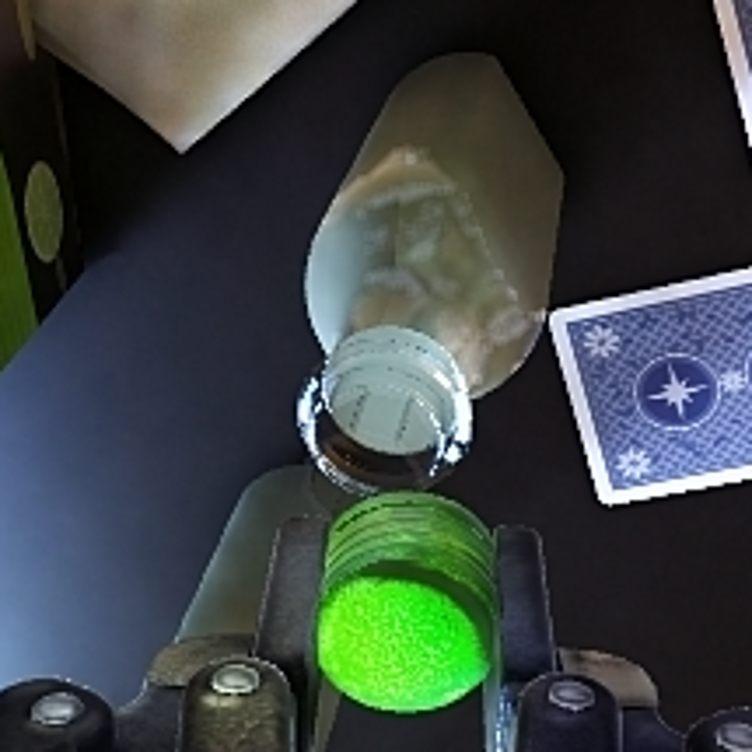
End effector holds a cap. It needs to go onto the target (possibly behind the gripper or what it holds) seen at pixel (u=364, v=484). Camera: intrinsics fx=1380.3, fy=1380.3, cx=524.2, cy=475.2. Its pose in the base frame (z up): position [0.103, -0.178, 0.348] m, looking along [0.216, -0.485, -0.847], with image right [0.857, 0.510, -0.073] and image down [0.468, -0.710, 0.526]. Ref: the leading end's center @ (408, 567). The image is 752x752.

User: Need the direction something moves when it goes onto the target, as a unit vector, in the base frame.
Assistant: [0.00, 0.00, -1.00]
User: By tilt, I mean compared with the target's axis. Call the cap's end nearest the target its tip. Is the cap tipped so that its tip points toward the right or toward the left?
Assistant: Its tip points toward the left.
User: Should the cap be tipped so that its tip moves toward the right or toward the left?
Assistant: Its tip should move toward the right.
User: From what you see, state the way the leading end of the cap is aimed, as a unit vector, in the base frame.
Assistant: [-0.09, -0.10, -0.99]
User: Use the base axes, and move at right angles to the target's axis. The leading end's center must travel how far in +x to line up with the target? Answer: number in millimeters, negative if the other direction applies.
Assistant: -9.0
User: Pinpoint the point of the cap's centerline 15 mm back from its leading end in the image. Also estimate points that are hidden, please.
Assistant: (406, 628)
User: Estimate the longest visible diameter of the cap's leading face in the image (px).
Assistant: 180 px
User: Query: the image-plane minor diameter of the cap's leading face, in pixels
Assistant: 150 px
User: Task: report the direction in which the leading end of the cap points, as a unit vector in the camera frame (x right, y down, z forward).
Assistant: [-0.05, -0.49, 0.87]
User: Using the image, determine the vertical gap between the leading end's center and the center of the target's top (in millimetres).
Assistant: 20.2 mm
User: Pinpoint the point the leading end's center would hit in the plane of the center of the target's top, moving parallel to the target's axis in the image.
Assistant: (427, 492)
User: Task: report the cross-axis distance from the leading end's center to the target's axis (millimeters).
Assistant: 10.0 mm
